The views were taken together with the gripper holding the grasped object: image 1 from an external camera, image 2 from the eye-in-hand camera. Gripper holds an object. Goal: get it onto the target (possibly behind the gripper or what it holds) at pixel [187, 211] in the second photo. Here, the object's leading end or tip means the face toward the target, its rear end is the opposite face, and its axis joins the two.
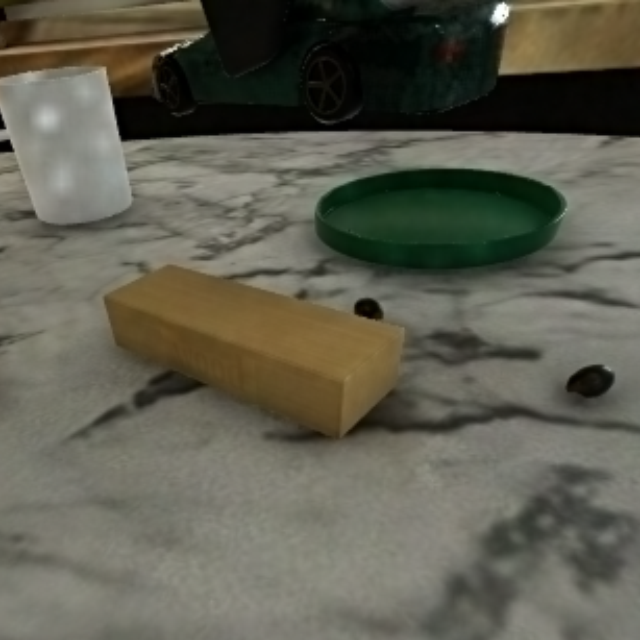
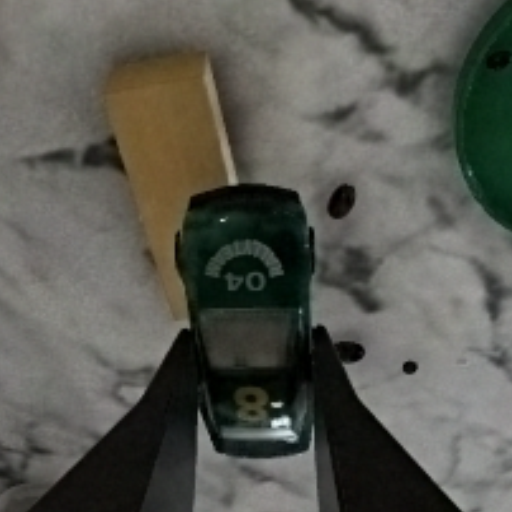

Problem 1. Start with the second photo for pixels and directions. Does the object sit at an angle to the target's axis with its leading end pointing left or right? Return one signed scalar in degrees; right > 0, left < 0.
1.0
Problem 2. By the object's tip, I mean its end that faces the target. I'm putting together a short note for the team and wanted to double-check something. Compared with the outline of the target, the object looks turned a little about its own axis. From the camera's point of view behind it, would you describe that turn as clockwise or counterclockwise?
Clockwise
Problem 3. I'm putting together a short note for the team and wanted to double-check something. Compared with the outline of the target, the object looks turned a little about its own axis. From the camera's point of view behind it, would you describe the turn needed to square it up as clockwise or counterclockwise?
Counterclockwise
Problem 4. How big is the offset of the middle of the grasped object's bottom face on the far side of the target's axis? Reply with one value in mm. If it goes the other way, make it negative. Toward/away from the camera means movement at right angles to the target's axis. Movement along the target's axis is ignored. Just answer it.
-2.8
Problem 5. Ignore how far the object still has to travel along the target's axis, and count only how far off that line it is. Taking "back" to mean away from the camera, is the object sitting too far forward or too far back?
too far forward
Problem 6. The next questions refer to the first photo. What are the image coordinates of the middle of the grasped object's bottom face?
(282,106)
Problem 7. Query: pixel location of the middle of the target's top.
(238,309)
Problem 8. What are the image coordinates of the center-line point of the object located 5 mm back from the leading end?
(281,74)
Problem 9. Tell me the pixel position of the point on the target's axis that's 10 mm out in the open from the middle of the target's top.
(234,267)
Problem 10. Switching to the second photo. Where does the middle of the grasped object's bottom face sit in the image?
(252,302)
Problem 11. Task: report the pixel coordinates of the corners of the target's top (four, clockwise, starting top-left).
(98,92), (204,73), (261,311), (173,322)
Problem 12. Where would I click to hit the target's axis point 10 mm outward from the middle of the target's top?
(184,235)
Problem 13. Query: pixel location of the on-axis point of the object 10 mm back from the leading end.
(251,334)
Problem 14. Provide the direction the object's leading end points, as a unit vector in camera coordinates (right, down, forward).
[0.05, -0.53, 0.85]
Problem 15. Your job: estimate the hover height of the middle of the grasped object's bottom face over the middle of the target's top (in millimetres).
36.2
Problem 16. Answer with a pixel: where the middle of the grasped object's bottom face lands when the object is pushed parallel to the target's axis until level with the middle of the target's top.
(252,206)
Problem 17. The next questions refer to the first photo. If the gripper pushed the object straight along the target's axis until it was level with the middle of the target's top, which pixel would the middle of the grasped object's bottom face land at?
(285,285)
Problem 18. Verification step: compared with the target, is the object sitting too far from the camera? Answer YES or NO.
YES
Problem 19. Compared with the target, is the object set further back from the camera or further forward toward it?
Further back
